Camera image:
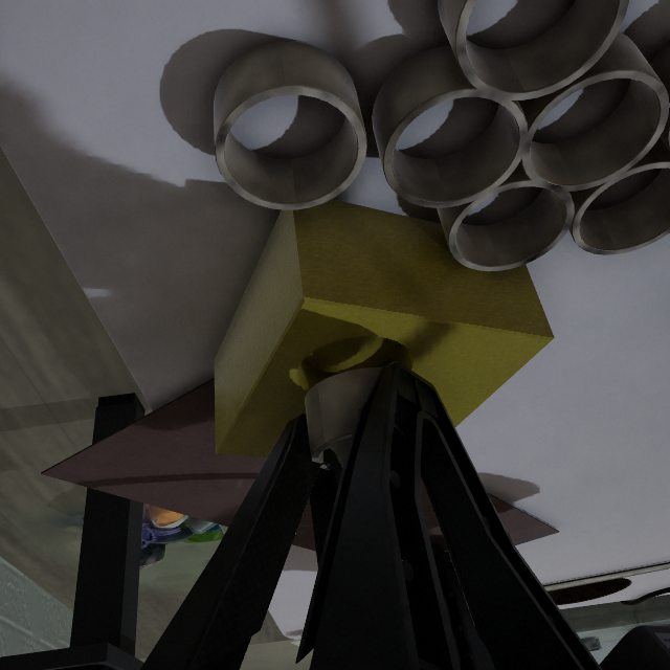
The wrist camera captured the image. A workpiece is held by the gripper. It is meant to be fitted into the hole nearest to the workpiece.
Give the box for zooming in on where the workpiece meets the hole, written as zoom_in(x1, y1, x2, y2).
zoom_in(250, 270, 490, 510)
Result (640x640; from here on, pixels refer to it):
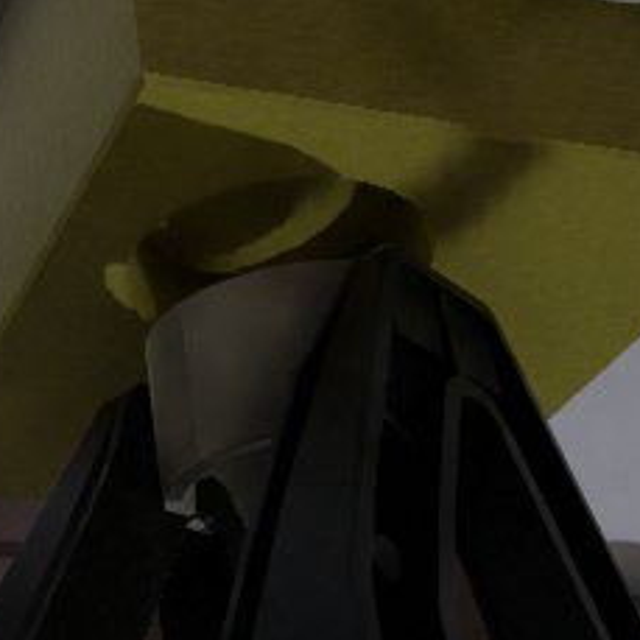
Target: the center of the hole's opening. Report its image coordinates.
x=280, y=268
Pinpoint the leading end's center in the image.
x=301, y=331
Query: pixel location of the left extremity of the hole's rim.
x=125, y=293
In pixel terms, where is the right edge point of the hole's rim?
x=435, y=242
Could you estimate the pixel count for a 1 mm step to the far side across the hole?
6.3
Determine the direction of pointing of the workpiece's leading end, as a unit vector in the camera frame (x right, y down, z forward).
[-0.12, -0.86, 0.49]
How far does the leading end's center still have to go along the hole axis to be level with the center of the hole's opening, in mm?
7 mm
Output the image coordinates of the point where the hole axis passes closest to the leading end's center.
x=291, y=335
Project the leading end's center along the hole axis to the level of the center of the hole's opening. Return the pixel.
x=290, y=263
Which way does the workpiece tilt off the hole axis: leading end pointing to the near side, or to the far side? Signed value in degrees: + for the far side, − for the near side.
-6
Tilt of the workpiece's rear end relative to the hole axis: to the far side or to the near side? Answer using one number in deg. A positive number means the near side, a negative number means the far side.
-6
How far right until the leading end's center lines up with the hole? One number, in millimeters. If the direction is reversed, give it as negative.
-1
